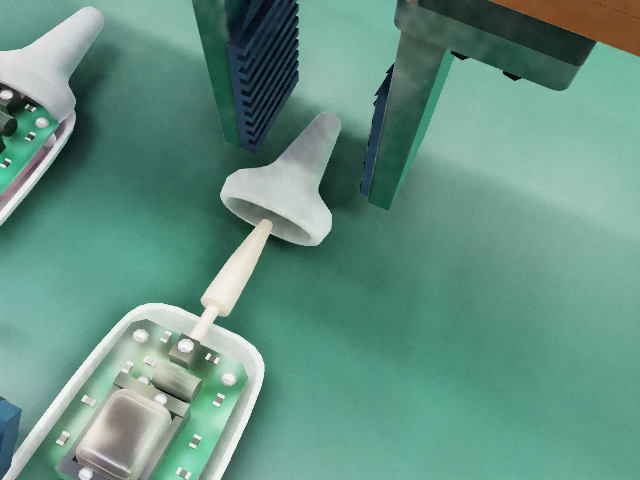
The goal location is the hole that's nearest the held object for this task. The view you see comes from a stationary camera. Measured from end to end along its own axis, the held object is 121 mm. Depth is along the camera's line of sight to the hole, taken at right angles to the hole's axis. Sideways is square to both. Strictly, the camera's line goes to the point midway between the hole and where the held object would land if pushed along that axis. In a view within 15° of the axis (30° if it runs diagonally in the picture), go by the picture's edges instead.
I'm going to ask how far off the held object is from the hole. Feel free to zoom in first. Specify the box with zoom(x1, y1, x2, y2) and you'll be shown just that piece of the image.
zoom(160, 130, 340, 310)
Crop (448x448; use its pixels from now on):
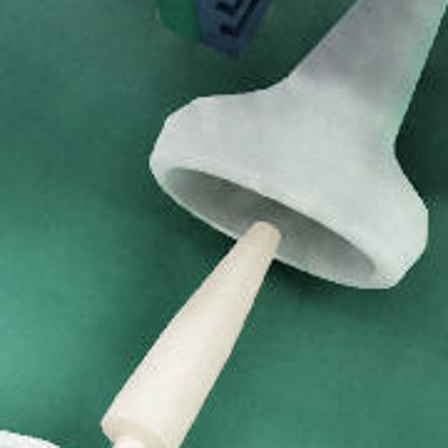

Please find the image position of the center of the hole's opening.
(270, 223)

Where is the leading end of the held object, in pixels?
(267, 231)

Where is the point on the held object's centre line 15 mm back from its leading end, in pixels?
(189, 355)

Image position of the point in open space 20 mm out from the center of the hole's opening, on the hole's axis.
(163, 396)

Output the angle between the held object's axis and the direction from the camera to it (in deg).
57.5

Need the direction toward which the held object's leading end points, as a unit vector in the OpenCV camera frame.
[0.41, -0.73, 0.55]

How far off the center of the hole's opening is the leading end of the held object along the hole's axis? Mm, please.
1.4 mm

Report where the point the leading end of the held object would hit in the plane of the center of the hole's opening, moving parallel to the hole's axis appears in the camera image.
(274, 220)

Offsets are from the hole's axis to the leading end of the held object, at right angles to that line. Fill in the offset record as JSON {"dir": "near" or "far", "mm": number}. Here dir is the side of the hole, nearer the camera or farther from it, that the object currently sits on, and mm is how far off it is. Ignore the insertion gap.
{"dir": "near", "mm": 1.0}

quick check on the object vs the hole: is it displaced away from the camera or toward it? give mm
toward the camera, 1.0 mm

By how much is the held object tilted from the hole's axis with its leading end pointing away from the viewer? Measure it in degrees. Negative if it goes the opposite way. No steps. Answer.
4.6
